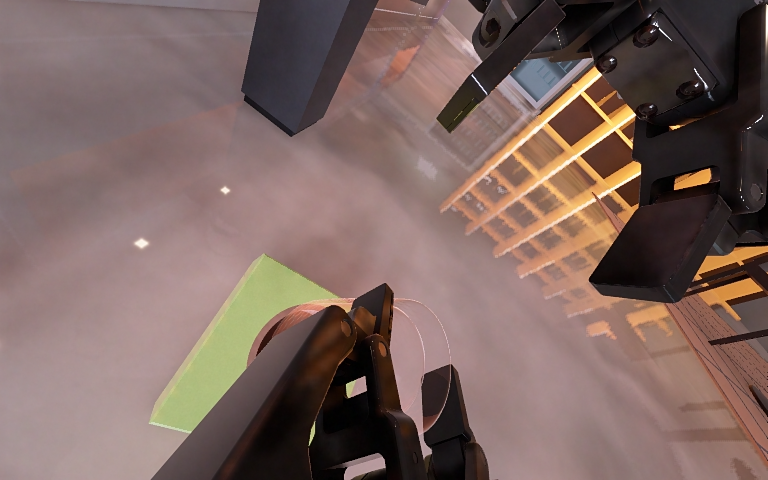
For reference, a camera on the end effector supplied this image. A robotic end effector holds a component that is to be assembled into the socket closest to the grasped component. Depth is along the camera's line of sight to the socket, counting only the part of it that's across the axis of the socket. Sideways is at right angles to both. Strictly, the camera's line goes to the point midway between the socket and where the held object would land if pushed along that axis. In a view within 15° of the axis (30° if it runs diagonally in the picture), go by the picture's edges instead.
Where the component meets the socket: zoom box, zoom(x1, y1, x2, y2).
zoom(220, 210, 490, 480)
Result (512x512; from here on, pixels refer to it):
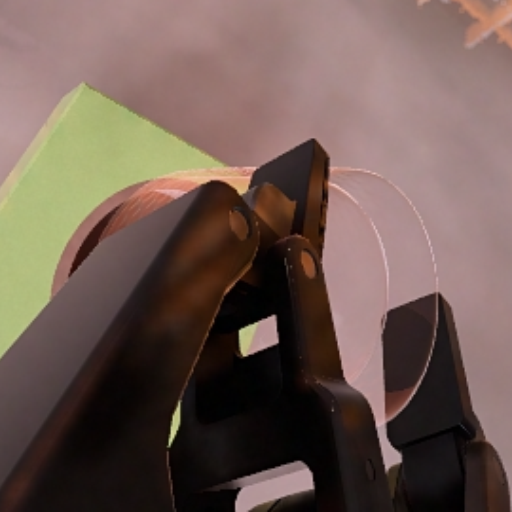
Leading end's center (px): (189, 272)
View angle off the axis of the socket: 22.3°
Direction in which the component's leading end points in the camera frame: [-0.68, 0.26, 0.69]
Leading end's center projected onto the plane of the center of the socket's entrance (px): (157, 262)
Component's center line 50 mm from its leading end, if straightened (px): (253, 293)

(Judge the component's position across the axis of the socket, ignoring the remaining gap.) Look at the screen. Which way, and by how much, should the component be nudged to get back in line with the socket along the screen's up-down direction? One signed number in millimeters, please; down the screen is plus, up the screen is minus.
+6.3 mm

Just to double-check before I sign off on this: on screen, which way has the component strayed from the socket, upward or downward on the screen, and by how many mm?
Upward, 6.3 mm

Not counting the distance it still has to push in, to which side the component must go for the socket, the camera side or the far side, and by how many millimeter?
To the far side, 5.2 mm.

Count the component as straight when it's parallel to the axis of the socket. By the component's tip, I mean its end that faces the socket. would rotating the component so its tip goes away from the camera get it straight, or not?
yes

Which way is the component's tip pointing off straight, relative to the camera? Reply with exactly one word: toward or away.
toward

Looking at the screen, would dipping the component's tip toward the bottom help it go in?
No

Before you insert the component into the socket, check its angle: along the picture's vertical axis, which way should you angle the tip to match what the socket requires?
Up
